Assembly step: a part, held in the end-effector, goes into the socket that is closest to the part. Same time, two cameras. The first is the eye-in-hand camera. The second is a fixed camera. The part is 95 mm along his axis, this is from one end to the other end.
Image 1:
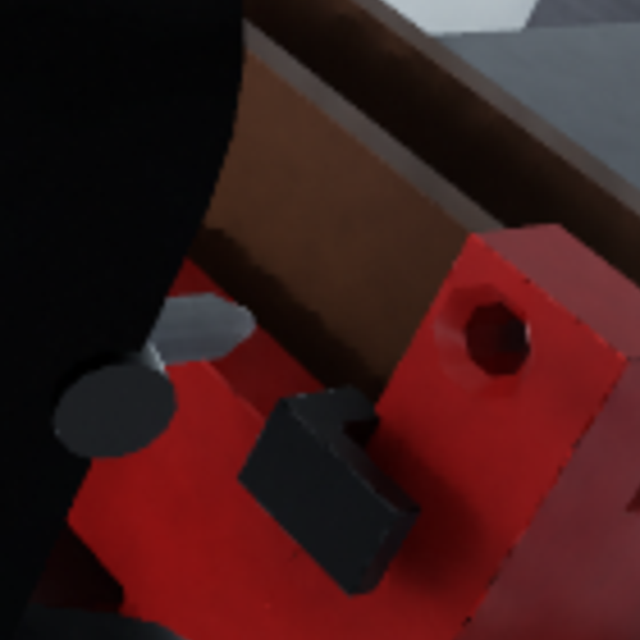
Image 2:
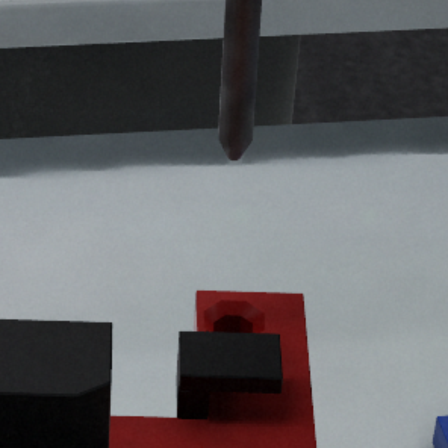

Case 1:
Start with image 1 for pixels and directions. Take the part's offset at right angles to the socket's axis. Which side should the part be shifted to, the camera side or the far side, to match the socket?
The far side, 2.4 mm.
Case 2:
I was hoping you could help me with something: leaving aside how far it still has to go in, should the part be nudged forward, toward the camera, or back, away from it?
back
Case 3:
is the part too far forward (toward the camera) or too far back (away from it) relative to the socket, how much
too far forward, 2.4 mm
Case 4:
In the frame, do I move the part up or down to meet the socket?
down
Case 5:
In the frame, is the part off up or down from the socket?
up
